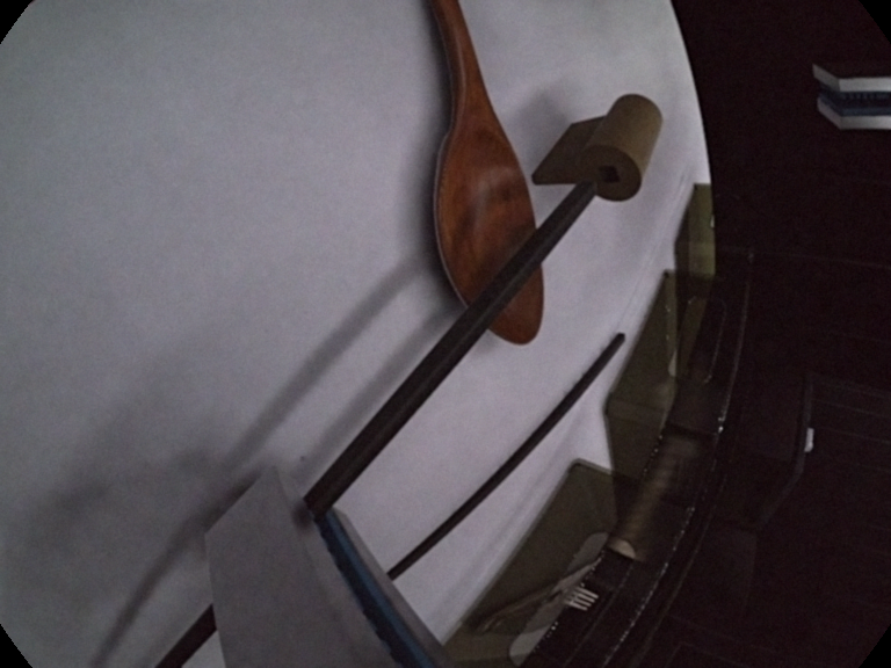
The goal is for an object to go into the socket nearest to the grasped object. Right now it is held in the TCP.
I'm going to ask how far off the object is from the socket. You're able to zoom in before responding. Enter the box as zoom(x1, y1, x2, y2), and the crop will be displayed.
zoom(520, 130, 640, 250)
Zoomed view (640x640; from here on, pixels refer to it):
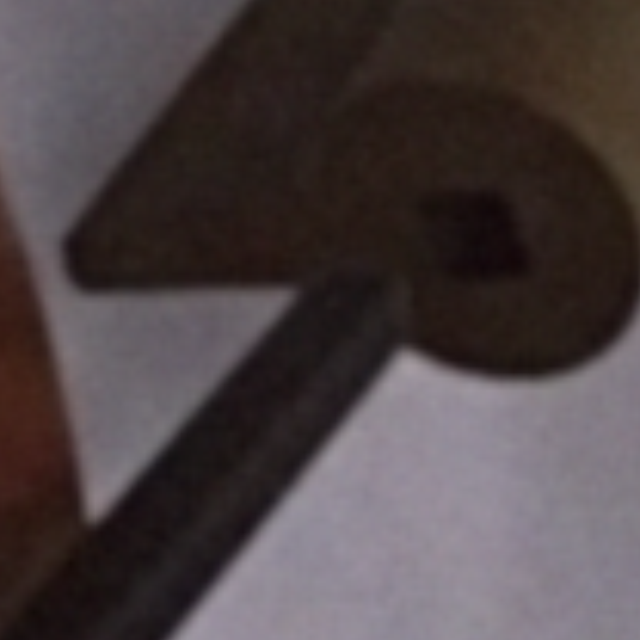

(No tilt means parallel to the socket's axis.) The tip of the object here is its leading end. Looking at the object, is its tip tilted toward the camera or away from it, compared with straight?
away

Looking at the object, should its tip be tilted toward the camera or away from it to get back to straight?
toward

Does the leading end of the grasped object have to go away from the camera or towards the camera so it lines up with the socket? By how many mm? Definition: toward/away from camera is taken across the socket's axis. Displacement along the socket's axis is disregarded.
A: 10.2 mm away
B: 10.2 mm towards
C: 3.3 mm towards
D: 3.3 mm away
C

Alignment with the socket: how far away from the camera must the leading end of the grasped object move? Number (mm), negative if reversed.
-3.3

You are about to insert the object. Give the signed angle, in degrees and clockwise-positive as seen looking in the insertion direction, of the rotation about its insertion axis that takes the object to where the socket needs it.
-12°

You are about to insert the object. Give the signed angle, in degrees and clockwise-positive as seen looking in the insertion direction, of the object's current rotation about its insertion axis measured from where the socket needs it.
+12°

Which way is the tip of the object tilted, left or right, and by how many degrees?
Right, 6 degrees

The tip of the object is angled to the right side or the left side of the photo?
It is angled to the right side.

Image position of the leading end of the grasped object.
(369, 299)

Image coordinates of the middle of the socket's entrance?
(471, 236)

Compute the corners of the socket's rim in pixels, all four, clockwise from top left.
(407, 195), (504, 187), (534, 278), (440, 283)

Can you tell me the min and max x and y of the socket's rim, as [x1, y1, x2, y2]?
[407, 187, 534, 283]

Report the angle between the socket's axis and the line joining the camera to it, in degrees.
37

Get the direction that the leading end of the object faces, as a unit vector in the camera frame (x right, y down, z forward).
[0.62, -0.70, 0.36]

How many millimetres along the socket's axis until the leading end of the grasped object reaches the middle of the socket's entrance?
6.7 mm

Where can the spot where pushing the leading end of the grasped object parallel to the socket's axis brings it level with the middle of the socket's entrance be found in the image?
(401, 242)

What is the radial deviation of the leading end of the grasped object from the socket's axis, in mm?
4.9
